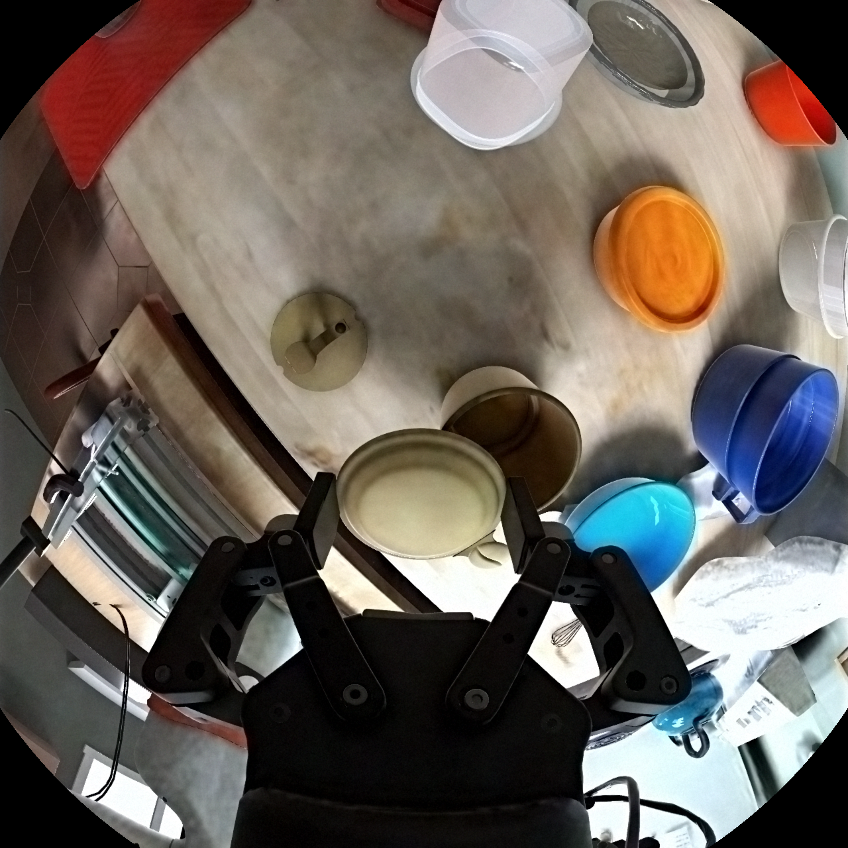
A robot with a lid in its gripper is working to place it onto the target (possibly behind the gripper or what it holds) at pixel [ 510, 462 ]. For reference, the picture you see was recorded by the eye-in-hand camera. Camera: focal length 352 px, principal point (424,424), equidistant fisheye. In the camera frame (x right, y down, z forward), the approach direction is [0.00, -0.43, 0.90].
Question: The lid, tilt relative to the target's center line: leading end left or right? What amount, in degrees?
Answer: 1° right

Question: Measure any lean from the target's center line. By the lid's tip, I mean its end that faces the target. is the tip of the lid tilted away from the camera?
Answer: no

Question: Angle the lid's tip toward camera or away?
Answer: away

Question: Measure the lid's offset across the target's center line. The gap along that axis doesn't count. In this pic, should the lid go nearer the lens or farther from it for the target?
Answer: Nearer

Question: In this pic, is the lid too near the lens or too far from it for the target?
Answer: Too far
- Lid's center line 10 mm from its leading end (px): (420,518)
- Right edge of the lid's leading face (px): (506,487)
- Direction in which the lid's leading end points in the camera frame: [0.00, -0.50, 0.87]
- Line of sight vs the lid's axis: 43°
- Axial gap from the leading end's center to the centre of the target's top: 11.0 mm
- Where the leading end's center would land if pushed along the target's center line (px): (421,487)
